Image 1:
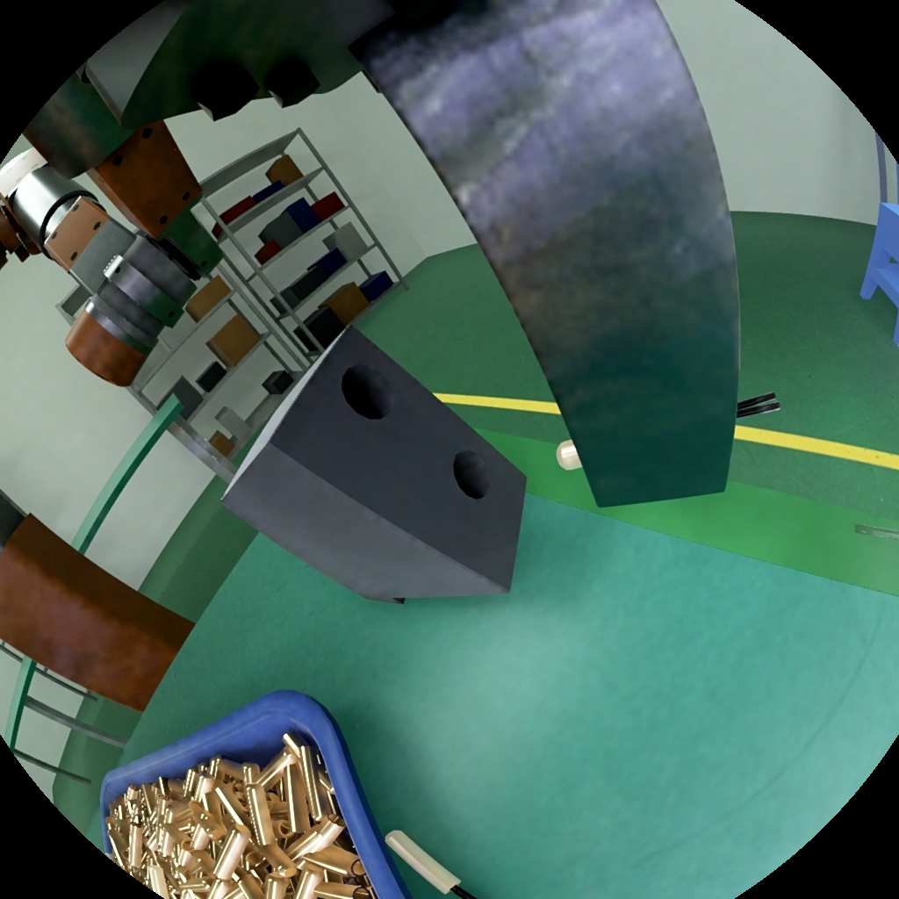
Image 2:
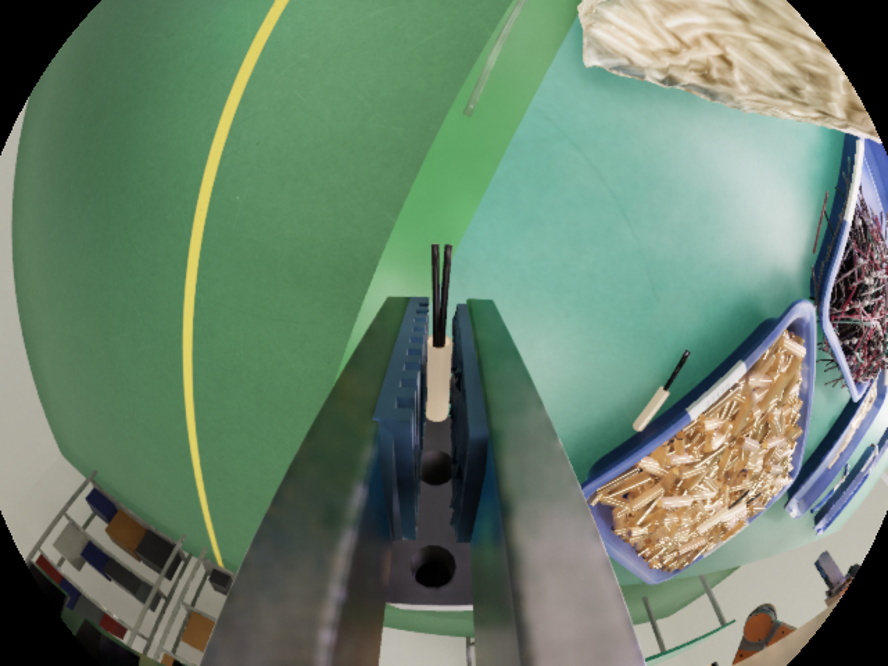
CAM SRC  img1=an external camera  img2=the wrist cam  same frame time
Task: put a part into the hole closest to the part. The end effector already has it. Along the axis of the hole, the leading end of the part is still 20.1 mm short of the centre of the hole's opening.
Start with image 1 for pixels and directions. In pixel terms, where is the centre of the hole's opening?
(472, 473)
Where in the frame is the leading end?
(560, 457)
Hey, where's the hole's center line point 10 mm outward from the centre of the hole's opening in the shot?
(507, 460)
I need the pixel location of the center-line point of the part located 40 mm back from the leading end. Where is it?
(759, 402)
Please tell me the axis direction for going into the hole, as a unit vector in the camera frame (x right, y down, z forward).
[-0.68, 0.31, 0.66]
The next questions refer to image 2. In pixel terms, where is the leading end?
(436, 416)
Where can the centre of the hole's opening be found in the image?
(435, 467)
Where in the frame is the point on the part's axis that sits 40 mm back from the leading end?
(441, 264)
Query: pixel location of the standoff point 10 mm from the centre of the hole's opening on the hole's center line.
(435, 451)
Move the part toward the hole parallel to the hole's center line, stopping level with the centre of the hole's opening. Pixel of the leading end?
(435, 454)
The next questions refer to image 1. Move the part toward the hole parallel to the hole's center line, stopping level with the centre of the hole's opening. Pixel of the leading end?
(485, 483)
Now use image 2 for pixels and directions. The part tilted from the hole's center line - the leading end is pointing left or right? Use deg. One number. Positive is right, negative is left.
0
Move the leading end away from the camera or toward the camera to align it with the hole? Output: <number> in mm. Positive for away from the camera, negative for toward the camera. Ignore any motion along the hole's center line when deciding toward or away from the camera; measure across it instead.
-4.4
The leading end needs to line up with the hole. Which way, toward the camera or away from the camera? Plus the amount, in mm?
toward, 4.4 mm
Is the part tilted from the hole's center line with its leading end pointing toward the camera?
yes
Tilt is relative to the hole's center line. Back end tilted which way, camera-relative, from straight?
Away from the camera.
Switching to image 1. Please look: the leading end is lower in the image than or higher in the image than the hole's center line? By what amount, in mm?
lower, 3.1 mm
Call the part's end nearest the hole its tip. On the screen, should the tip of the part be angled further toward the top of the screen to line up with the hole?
No
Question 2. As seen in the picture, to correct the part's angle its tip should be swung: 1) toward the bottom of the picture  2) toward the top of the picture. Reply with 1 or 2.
1
